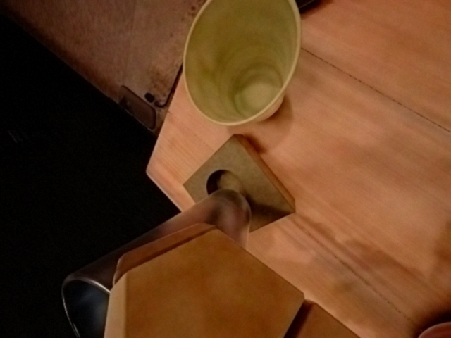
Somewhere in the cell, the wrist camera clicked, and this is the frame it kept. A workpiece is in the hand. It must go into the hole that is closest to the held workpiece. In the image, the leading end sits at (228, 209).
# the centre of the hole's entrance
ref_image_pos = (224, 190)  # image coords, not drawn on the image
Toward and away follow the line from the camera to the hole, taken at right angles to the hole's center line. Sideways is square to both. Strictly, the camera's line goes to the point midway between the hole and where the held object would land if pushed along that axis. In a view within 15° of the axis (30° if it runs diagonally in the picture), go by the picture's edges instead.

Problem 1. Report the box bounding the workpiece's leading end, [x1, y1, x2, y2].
[209, 188, 250, 228]

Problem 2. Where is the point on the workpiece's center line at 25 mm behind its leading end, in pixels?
(219, 223)

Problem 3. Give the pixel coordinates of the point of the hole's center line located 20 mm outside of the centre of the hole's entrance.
(217, 197)

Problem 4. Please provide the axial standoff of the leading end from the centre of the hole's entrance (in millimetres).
27 mm

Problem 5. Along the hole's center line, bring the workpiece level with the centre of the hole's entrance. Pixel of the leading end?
(237, 198)
